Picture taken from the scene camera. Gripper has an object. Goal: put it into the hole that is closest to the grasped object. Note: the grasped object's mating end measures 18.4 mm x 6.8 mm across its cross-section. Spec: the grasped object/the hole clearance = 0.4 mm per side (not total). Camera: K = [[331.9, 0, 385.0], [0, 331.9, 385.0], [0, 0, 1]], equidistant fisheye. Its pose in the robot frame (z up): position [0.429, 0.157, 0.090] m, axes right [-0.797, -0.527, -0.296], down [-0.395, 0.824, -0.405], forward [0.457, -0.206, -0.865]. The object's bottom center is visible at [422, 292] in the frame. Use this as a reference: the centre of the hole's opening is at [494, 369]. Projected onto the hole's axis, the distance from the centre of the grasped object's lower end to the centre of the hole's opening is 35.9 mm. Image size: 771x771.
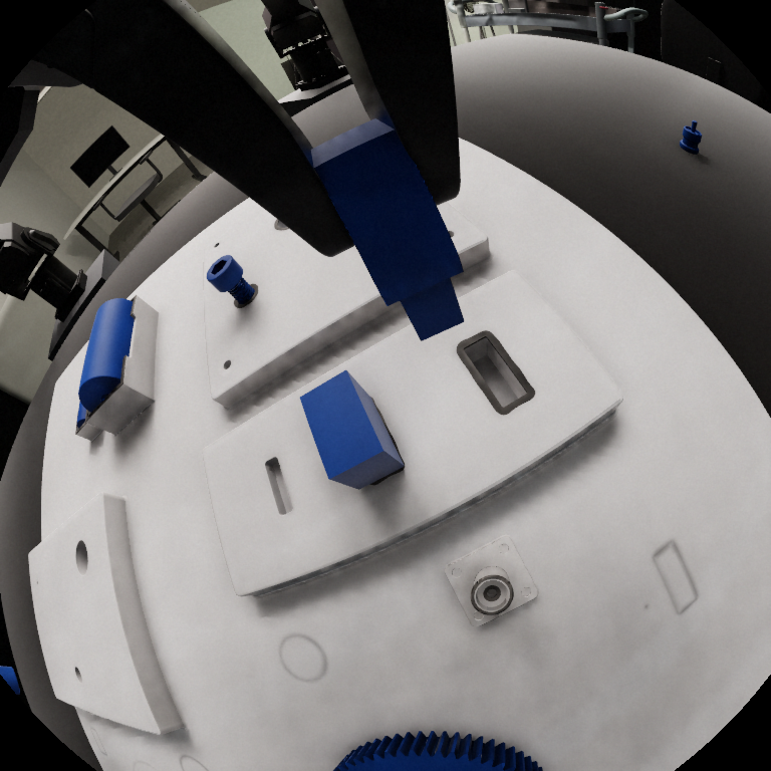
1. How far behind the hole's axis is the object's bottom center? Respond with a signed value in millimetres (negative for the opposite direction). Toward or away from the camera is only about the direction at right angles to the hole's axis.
-2.5

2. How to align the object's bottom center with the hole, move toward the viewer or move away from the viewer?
Away

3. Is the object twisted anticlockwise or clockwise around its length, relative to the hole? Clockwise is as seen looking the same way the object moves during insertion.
Clockwise

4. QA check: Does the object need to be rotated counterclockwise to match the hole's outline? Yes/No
Yes

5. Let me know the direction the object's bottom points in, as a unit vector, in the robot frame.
[-0.13, 0.03, -0.99]

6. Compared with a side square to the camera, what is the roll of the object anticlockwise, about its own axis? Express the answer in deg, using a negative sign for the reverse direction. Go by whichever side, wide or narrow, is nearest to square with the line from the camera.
3

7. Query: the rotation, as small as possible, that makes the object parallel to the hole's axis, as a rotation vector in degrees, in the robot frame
[-2, -7, 0]

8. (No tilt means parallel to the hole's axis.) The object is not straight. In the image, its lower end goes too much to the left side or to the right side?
right

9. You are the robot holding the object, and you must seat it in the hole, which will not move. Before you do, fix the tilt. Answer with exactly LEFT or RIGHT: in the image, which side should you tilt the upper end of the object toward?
RIGHT

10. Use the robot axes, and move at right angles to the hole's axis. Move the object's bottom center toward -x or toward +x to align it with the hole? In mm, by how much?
7.9 mm -x

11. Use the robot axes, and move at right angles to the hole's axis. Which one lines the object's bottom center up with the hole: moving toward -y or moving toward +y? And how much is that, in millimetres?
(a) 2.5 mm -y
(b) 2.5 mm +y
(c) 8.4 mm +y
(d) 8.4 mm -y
d

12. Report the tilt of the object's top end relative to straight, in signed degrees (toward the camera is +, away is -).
-6°
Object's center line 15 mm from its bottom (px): [387, 215]
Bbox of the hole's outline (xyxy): [462, 335, 528, 408]
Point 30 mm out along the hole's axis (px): [491, 292]
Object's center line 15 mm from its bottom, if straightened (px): [397, 218]
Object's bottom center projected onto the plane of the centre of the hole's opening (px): [451, 384]
